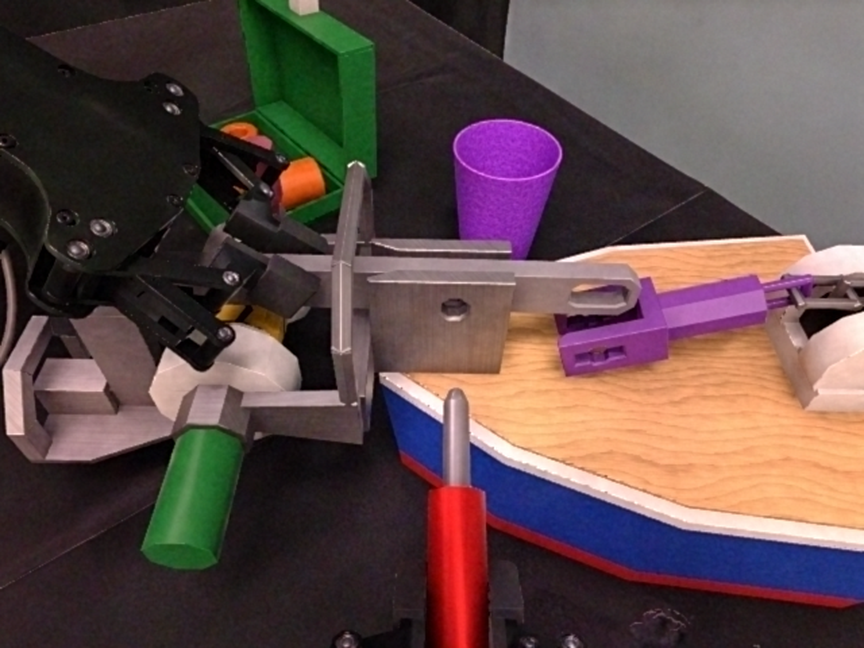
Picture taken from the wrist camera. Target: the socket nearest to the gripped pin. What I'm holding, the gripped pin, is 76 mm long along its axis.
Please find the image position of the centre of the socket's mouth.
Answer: (454, 309)
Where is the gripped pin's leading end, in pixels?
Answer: (455, 390)
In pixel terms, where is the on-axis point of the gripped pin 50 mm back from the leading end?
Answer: (456, 554)
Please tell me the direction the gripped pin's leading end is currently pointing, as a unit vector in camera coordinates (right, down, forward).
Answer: [0.02, -0.85, 0.53]
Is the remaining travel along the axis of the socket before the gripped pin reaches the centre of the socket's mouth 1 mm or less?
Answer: no
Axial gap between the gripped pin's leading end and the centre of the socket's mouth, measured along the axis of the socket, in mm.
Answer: 32.1 mm
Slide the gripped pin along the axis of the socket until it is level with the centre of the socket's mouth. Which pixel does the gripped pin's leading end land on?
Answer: (454, 315)
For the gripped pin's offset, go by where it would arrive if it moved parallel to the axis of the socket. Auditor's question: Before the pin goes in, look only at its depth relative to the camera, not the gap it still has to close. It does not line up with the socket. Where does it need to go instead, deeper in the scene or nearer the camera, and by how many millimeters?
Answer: Nearer the camera, 3.0 mm
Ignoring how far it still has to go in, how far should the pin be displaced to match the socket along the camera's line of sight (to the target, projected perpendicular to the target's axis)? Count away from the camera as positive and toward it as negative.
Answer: -3.0 mm
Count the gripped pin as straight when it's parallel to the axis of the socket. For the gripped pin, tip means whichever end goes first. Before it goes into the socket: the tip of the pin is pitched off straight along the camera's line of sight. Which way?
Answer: Toward the lens
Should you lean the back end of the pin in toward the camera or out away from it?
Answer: toward
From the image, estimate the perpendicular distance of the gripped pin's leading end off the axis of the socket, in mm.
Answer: 3.0 mm
